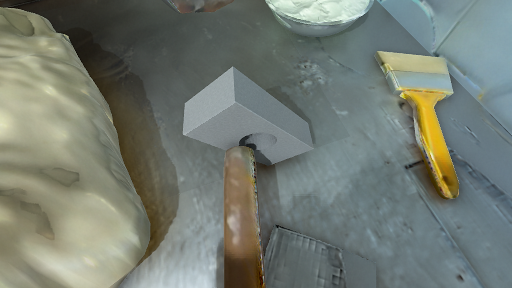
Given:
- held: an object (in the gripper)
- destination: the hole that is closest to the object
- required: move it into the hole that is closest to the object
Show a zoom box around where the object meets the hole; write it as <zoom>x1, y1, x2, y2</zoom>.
<zoom>160, 120, 320, 280</zoom>
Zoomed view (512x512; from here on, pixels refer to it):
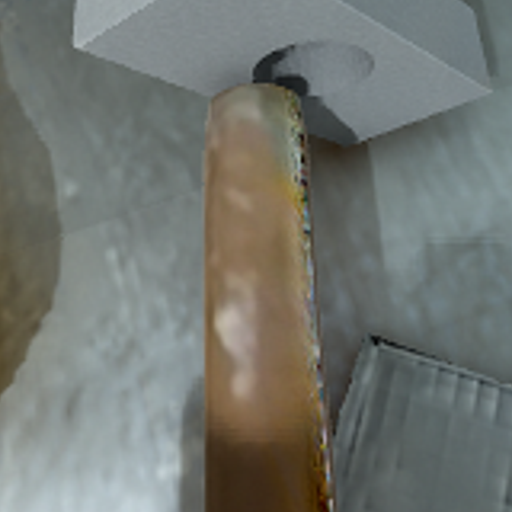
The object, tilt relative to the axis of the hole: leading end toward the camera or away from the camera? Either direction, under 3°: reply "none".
none
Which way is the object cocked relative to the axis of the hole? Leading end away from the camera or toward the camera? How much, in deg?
away, 1.2°
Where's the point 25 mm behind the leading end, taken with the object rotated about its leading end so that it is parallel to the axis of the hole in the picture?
(259, 185)
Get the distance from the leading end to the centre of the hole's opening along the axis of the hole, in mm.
1.5 mm
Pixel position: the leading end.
(254, 98)
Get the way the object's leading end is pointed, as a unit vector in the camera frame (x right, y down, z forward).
[-0.08, -0.88, 0.46]
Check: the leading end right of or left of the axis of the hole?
left
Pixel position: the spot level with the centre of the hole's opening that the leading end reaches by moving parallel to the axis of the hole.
(253, 93)
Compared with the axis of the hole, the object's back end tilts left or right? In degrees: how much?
left, 0.3°
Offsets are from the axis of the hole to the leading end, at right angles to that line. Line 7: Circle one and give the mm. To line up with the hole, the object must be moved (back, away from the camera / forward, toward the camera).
Forward, toward the camera, 10.3 mm
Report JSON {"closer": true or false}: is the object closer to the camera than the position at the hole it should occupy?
{"closer": false}
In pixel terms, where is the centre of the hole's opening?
(313, 71)
